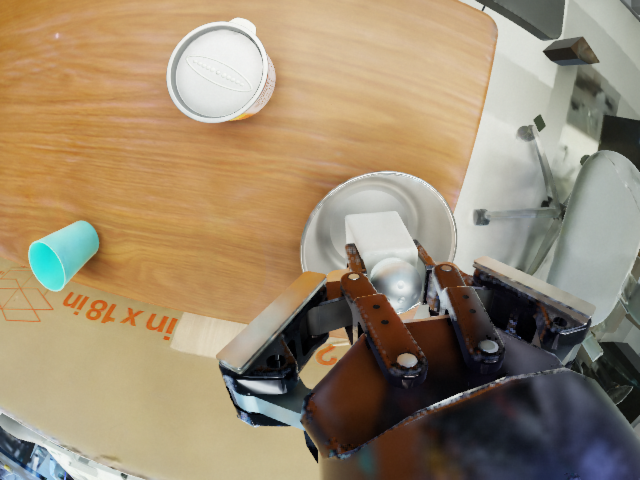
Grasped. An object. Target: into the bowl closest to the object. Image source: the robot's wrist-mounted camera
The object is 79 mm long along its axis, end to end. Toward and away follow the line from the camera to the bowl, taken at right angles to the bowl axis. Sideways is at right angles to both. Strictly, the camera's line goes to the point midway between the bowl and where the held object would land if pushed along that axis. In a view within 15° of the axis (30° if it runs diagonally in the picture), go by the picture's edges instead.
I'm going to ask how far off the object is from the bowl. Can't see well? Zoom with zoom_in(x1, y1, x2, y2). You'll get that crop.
zoom_in(230, 90, 550, 410)
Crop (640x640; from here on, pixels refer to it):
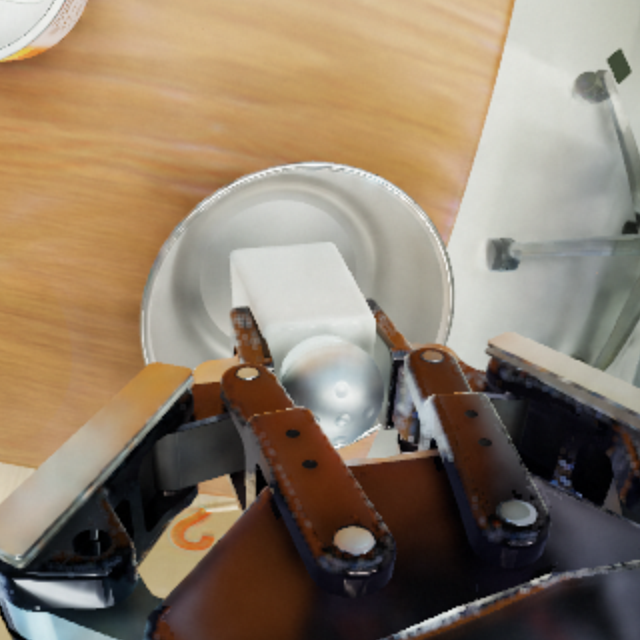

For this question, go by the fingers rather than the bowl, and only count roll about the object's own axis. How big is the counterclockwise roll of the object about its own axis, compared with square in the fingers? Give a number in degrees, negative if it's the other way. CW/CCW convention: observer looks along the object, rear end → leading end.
1

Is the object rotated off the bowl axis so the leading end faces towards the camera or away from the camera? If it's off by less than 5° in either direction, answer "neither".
neither

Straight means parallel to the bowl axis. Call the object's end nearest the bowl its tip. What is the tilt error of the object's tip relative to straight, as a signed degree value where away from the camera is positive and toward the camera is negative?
+2°

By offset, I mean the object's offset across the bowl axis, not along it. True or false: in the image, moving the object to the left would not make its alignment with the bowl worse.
False

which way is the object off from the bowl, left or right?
left

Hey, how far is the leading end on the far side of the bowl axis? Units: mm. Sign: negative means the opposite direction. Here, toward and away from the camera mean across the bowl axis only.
-18.6

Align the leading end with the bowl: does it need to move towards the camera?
no

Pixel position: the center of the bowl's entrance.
x=306, y=327

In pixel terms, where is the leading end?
x=284, y=295

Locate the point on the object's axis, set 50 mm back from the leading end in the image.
x=315, y=361

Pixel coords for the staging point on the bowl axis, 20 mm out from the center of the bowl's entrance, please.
x=319, y=352

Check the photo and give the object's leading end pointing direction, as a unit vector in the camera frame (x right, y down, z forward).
[-0.01, -0.36, 0.93]

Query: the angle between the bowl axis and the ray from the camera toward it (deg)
29°

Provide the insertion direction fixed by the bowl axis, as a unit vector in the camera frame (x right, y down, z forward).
[-0.05, -0.39, 0.92]

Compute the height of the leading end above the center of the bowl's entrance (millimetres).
6.7 mm

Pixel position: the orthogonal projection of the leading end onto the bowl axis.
x=310, y=335

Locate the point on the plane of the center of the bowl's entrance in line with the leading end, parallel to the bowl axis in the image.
x=280, y=287
